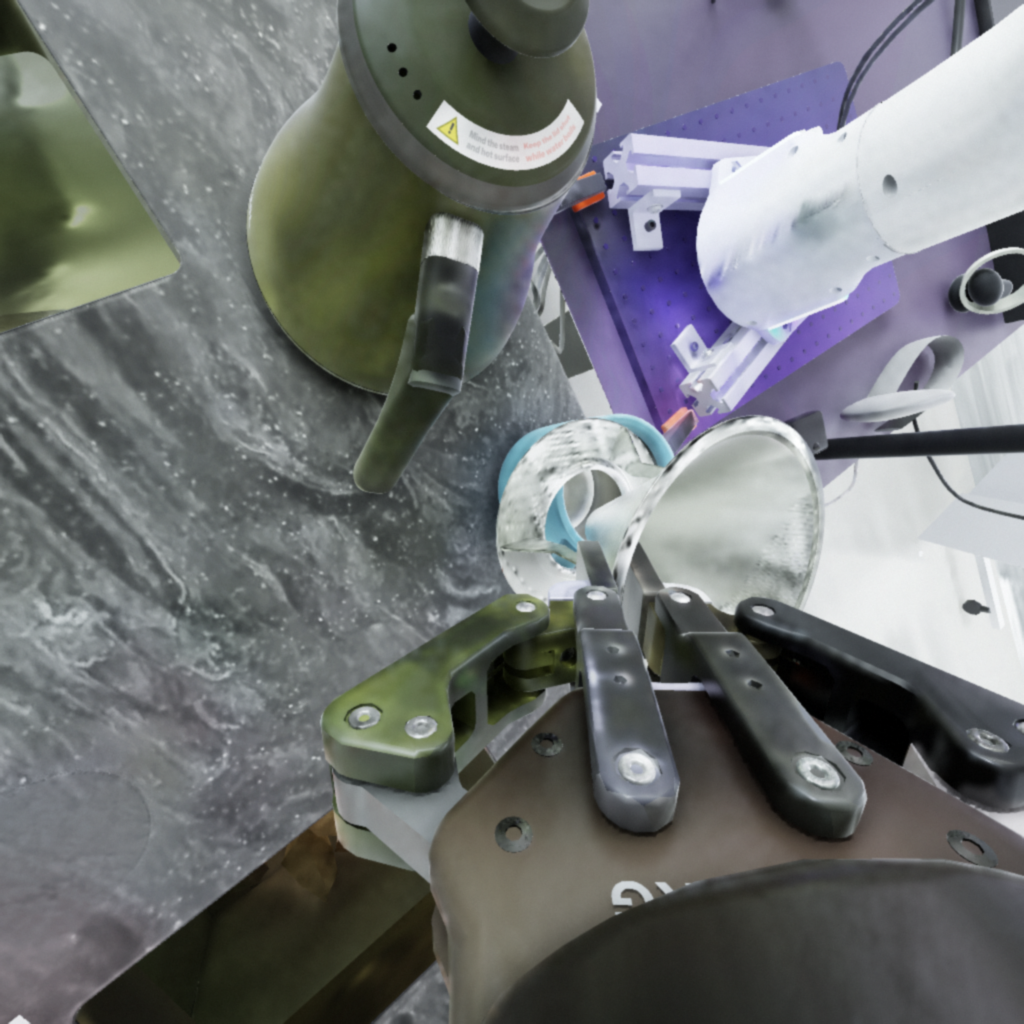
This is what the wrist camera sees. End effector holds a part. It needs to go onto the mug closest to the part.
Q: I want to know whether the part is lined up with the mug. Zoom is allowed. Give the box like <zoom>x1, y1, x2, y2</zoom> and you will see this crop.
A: <zoom>350, 270, 780, 700</zoom>
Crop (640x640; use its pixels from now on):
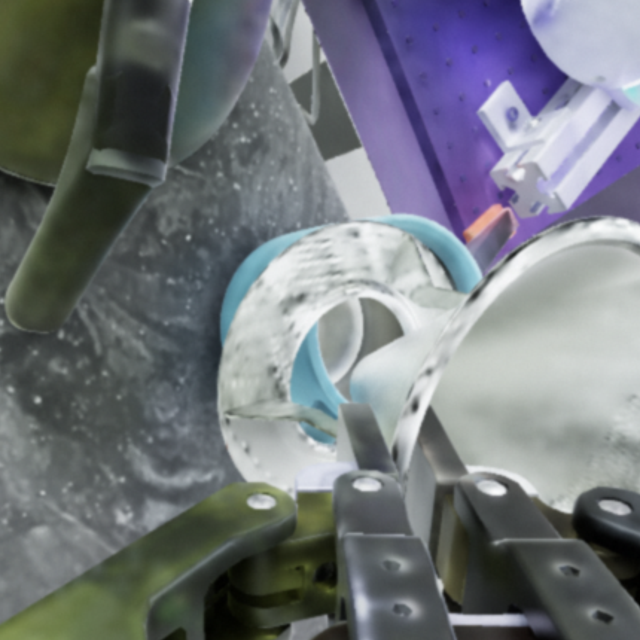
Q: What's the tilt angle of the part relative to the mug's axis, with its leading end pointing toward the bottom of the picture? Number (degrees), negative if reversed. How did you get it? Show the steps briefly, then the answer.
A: Leading end at (348, 371)
50 mm back along its center line: (464, 417)
If it were straight, that would be at (451, 382)
The difference has a component of 35.4 px toward the bottom of the picture
At about 3.75 px/mm, that's 35.4 / 3.75 = 9.4 mm
Its tail end leans asin(9.4 / 50) = 11° that way, so its leading end points toward the top of the picture
Answer: -11
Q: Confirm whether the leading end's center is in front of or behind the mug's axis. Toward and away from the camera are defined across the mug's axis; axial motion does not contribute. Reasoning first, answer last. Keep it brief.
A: Leading end at (348, 371), mug at (406, 326)
Gap along the axis ≈ 16.2 mm
Pushed straight on, it lands at (323, 369)
Its miss has a component of 81.2 px toward the viewer
Scale that way ≈ 2.37 px/mm
Offset = 81.2 / 2.37 = 34.3 mm
Answer: in front
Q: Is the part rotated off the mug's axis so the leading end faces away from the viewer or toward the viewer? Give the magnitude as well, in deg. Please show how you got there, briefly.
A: Leading end at (348, 371)
50 mm back along its center line: (464, 417)
If it were straight, that would be at (451, 382)
The difference has a component of 17.4 px away from the viewer
At about 2.96 px/mm, that's 17.4 / 2.96 = 5.9 mm
Its tail end leans asin(5.9 / 50) = 7° that way, so its leading end points toward the viewer
Answer: toward, 7°
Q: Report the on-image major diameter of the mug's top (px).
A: 223 px
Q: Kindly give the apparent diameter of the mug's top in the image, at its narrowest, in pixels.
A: 182 px
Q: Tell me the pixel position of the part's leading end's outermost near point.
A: (218, 372)
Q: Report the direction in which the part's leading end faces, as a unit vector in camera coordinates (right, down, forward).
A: [-0.50, -0.23, 0.84]
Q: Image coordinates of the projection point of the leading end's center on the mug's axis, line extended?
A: (435, 326)
